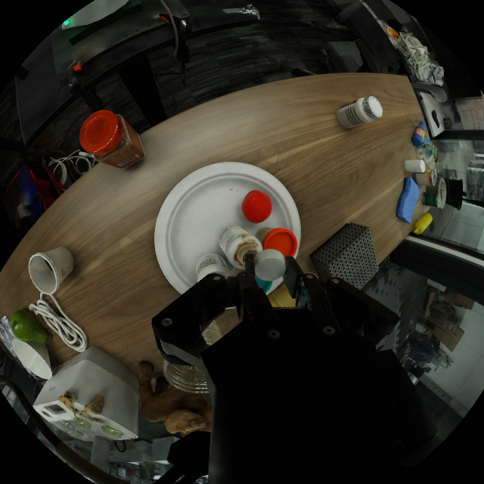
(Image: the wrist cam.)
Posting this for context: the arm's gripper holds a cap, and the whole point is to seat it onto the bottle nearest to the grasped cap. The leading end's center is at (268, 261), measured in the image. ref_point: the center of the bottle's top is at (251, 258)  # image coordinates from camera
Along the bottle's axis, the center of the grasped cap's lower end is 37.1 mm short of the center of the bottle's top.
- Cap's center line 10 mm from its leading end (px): (270, 268)
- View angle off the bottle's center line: 25.9°
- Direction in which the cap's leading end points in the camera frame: [0.02, -0.54, 0.84]
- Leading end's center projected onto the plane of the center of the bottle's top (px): (255, 249)
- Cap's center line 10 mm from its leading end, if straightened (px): (273, 265)
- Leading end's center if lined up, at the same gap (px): (263, 272)

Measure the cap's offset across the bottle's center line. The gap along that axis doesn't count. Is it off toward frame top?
Yes

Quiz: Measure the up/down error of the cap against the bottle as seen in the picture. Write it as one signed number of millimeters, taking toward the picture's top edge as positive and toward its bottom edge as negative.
+9.6 mm

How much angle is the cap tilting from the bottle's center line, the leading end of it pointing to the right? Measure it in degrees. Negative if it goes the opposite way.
+15.1

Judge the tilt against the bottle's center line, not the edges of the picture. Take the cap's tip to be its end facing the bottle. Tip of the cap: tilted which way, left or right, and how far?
15.1° to the right

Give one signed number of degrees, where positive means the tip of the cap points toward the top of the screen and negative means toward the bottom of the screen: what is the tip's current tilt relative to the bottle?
18.3

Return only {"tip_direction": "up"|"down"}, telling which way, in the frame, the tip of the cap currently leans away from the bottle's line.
{"tip_direction": "up"}
